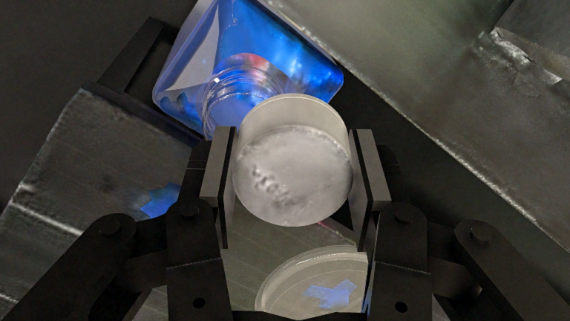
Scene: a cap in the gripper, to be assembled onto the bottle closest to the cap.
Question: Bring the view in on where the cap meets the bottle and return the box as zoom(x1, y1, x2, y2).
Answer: zoom(130, 1, 450, 321)
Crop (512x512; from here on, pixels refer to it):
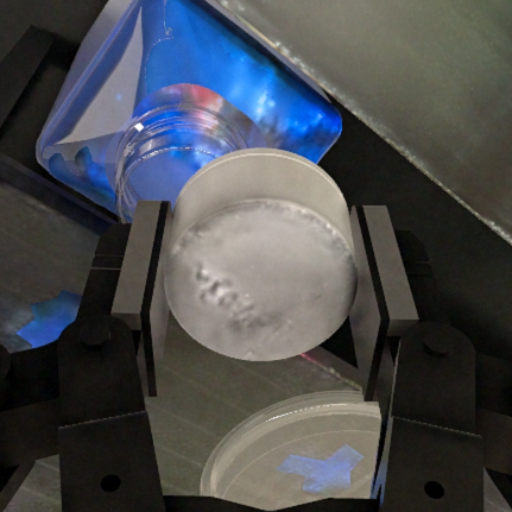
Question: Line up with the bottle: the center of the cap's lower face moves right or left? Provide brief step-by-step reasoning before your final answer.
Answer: Leading end at [260, 230], bottle at [183, 207]
Gap along the axis ≈ 17.7 mm
Pushed straight on, it lands at [252, 197]
Its miss has a component of 69.5 px right
Scale that way ≈ 4.0 px/mm
Offset = 69.5 / 4.0 = 17.4 mm
Answer: Left
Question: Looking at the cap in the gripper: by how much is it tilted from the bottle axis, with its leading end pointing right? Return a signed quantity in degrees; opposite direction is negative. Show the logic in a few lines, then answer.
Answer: Leading end at [260, 230]
20 mm back along its center line: [260, 278]
If it were straight, that would be at [271, 277]
The difference has a component of 10.9 px left
At about 4.92 px/mm, that's 10.9 / 4.92 = 2.2 mm
Its rear end leans asin(2.2 / 20) = 6° that way, so its leading end points right
Answer: 6
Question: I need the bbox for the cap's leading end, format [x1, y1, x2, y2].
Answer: [171, 147, 349, 303]
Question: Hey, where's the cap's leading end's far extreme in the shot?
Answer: [267, 303]
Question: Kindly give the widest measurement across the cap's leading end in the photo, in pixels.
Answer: 178 px
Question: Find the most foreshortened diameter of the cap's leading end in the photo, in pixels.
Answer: 156 px
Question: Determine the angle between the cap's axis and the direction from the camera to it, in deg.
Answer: 29°
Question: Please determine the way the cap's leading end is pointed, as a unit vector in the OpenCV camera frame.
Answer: [0.01, -0.52, 0.86]
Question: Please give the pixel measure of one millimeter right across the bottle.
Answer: 4.0
